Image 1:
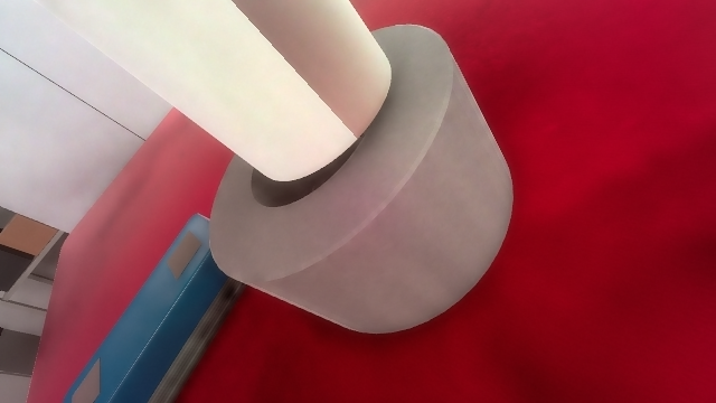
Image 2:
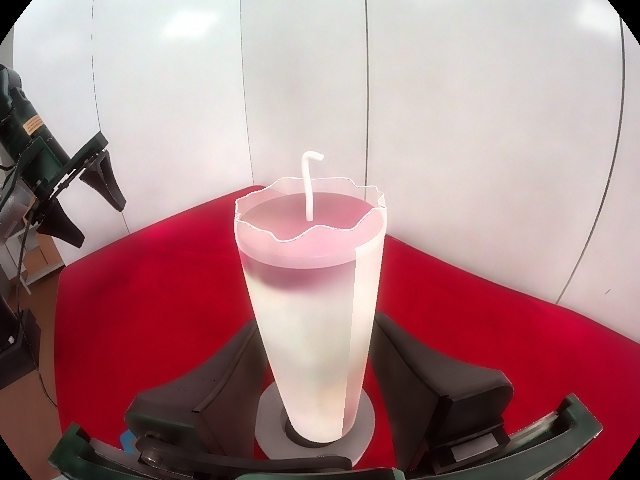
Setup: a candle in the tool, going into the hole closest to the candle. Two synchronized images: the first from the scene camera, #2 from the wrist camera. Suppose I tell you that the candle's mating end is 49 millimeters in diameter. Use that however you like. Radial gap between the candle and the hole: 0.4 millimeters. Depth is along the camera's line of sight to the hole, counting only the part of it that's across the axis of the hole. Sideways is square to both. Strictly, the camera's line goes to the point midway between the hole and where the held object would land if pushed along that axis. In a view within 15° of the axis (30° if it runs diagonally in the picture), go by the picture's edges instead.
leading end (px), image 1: (323, 116)
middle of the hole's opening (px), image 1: (307, 136)
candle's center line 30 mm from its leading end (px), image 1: (242, 31)
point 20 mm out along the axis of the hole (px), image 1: (255, 87)
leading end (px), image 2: (322, 413)
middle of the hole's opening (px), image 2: (313, 417)
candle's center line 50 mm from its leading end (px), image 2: (320, 383)
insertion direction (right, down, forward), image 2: [0.03, 0.85, 0.52]
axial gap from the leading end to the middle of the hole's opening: 0.8 mm
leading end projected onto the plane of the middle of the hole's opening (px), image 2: (322, 413)
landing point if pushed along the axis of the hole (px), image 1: (325, 118)

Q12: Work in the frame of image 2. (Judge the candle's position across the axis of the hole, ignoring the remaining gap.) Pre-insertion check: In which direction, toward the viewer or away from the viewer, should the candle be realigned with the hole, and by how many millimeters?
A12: Toward the viewer, 2.5 mm

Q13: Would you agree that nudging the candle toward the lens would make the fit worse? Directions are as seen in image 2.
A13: No

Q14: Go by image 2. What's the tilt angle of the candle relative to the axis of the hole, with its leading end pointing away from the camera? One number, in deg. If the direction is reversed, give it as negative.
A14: -2

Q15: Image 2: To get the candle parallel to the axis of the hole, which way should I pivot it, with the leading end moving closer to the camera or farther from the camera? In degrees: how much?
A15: farther, 2°
